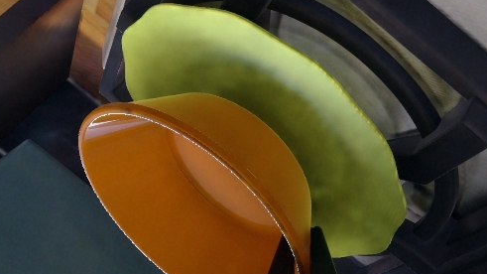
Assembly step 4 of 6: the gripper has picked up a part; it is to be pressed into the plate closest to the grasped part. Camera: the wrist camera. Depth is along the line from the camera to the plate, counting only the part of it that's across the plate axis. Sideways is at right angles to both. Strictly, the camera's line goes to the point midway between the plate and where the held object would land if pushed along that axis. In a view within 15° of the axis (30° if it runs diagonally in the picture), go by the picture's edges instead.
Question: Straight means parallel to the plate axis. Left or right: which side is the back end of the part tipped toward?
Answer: Left
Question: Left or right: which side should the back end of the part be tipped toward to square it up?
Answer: Right
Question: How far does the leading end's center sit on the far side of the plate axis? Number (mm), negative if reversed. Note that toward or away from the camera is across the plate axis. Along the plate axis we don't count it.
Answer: +4.4
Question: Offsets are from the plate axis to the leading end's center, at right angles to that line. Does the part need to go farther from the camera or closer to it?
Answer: Closer to the camera, by 4.4 mm.
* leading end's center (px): [238, 163]
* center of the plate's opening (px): [250, 145]
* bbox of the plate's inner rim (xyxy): [143, 37, 369, 235]
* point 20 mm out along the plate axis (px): [212, 192]
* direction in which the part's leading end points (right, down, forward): [0.54, -0.63, 0.56]
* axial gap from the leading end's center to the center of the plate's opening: 4.7 mm
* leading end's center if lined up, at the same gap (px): [241, 156]
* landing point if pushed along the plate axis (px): [247, 152]
